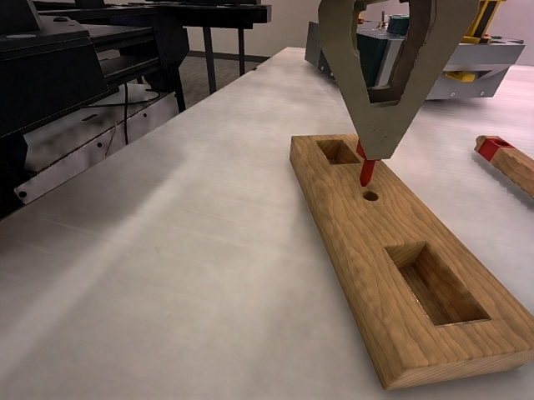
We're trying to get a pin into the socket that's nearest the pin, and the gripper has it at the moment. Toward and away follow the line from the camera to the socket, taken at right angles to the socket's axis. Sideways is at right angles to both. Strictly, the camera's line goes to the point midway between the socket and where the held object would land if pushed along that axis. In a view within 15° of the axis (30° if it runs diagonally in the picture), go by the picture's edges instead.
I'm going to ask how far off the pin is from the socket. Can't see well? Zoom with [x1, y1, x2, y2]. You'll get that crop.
[310, 140, 410, 240]
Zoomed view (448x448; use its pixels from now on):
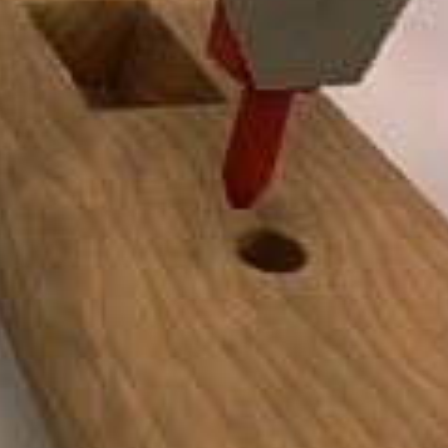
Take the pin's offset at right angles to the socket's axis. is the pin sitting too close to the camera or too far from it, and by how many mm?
too far from the camera, 3.2 mm
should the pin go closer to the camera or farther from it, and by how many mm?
closer to the camera, 3.2 mm
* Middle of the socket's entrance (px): (268, 250)
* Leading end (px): (238, 206)
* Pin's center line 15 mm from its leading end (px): (262, 113)
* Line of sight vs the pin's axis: 62 deg
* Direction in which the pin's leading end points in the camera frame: [-0.01, 0.83, 0.55]
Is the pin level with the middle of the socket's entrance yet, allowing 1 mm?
No
